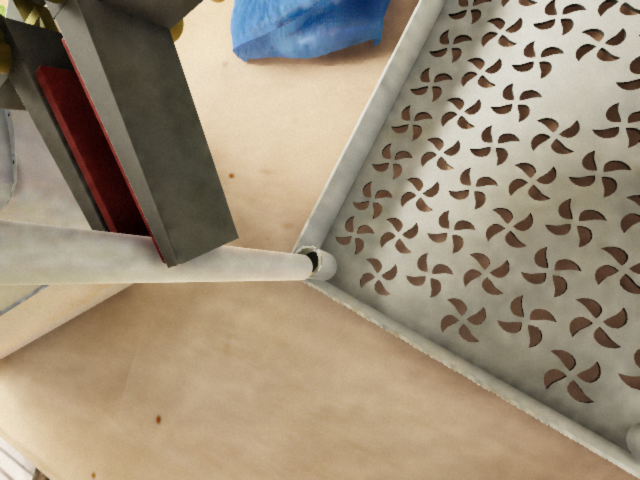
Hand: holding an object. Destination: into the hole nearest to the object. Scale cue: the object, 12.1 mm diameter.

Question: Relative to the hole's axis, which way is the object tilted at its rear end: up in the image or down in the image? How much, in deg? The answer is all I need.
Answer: down, 6.7°

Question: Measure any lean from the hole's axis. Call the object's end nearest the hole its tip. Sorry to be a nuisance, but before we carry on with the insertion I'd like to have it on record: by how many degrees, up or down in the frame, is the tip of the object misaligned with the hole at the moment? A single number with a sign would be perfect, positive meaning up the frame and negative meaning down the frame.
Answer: +6.7°

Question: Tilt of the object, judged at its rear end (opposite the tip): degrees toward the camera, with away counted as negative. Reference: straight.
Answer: -7.3°

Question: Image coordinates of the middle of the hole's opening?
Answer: [306, 261]

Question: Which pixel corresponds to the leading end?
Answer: [302, 267]

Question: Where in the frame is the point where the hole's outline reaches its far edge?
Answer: [295, 258]

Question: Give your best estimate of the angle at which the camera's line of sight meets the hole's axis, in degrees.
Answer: 24.4°

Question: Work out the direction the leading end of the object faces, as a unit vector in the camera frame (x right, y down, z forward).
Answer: [0.49, 0.11, 0.86]

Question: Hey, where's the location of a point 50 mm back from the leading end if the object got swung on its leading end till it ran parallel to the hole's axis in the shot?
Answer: [240, 250]

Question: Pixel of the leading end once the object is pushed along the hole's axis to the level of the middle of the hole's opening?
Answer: [304, 268]
